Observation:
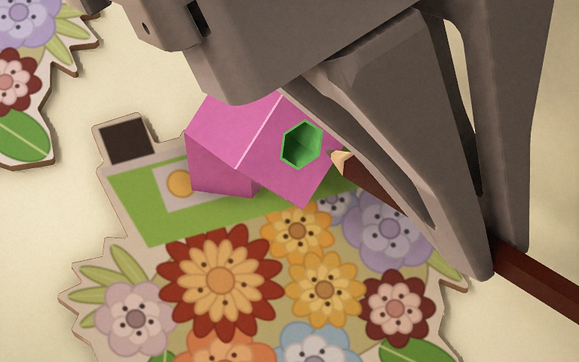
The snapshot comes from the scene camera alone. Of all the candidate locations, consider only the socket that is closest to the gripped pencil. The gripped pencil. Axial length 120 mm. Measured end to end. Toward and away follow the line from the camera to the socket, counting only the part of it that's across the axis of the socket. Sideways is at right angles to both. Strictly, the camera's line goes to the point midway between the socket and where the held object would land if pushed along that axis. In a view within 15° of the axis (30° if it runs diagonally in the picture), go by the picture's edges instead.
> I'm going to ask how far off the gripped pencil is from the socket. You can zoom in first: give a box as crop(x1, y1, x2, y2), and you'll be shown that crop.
crop(250, 90, 390, 230)
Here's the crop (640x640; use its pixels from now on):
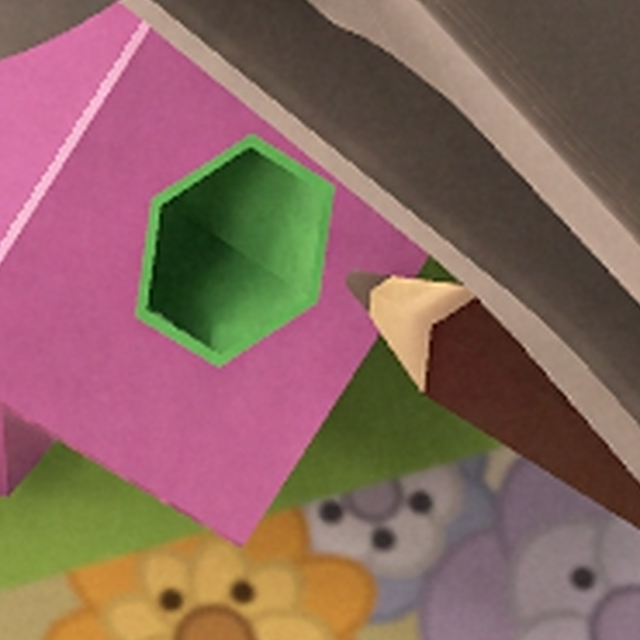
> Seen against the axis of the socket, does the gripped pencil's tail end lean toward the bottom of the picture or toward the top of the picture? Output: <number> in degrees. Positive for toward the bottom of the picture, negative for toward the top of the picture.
-1
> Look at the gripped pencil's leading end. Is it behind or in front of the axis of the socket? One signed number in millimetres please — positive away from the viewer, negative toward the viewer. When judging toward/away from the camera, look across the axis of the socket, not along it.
4.0
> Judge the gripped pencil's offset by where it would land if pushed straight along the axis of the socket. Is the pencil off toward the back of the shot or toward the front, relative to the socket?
Toward the back
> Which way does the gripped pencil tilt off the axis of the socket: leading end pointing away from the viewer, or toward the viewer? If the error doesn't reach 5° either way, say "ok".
ok
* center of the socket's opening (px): (235, 251)
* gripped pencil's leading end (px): (350, 277)
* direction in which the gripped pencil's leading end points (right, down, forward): [-0.46, -0.31, 0.83]
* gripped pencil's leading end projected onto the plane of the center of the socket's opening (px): (308, 249)
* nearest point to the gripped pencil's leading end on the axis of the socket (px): (277, 278)
